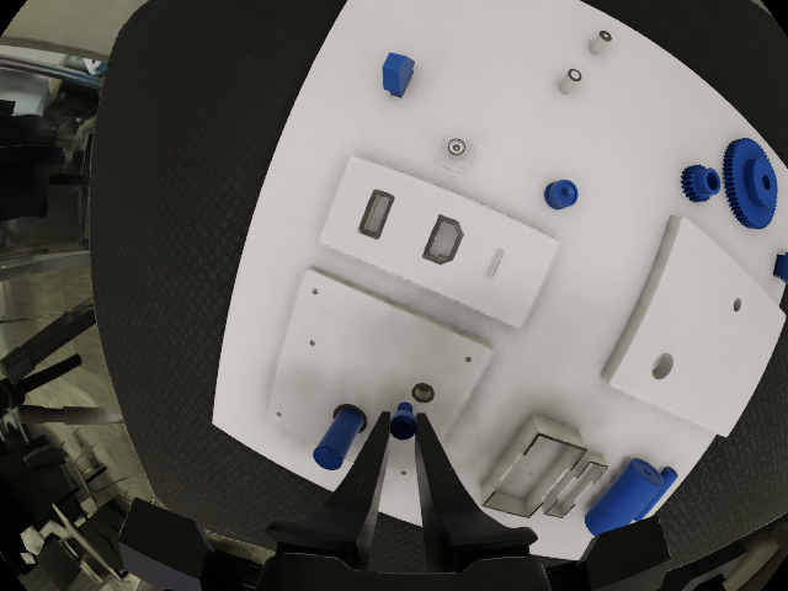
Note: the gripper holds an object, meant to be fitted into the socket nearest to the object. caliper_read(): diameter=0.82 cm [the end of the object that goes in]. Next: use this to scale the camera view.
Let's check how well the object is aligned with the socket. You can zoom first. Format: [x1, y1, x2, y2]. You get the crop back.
[340, 350, 470, 480]
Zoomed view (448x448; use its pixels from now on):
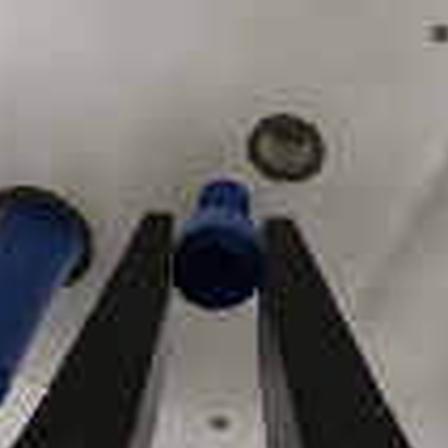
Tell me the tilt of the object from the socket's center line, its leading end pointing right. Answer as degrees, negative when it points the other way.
-4
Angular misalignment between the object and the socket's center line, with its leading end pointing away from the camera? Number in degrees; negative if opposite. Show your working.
If it were straight, the object would be seen about 32° from end-on
It's seen about 19° from end-on
Its tail end leans 32 - 19 = 13° closer to the camera, so its leading end points farther from the camera
So: 13
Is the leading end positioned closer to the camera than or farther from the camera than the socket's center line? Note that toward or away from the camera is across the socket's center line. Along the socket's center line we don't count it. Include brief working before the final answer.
Leading end at x=223, y=202, socket at x=285, y=149
Gap along the axis ≈ 8.9 mm
Pushed straight in, it lands at x=231, y=175
Its miss has a component of 37.1 px farther from the camera
Scale that way ≈ 5.25 px/mm
Offset = 37.1 / 5.25 = 7.1 mm
So: farther
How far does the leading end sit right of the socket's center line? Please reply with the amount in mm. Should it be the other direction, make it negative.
-7.6
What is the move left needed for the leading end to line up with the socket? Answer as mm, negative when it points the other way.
-7.6
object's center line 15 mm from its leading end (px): x=219, y=235
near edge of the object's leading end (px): x=229, y=178
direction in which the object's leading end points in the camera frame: [0.07, 0.02, 1.00]
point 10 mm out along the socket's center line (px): x=279, y=180
